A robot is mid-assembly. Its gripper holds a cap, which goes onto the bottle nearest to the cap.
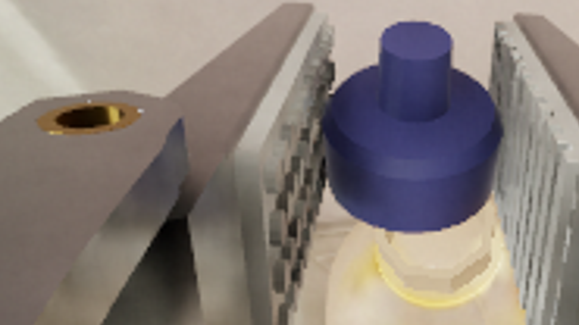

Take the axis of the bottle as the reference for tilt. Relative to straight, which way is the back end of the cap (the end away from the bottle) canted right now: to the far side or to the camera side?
Far side
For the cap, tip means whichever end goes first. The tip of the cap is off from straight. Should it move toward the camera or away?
away
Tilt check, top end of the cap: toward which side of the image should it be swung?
Left
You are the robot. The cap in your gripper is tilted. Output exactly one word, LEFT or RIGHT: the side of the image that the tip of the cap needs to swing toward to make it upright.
RIGHT
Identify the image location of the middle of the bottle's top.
(436, 223)
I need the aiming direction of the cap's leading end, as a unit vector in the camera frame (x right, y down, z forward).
[-0.06, 0.67, 0.74]
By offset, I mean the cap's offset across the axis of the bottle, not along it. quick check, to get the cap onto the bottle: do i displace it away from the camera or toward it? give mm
toward the camera, 3.5 mm
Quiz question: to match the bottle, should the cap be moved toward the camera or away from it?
Toward it
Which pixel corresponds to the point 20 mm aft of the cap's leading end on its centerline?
(416, 53)
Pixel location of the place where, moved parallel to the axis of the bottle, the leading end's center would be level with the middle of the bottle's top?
(418, 207)
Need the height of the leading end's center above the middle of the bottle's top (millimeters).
11.5 mm
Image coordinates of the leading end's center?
(411, 171)
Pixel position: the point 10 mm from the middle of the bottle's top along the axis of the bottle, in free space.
(432, 193)
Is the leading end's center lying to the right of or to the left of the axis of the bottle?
left
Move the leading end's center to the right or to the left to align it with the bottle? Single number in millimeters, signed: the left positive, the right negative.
-2.5
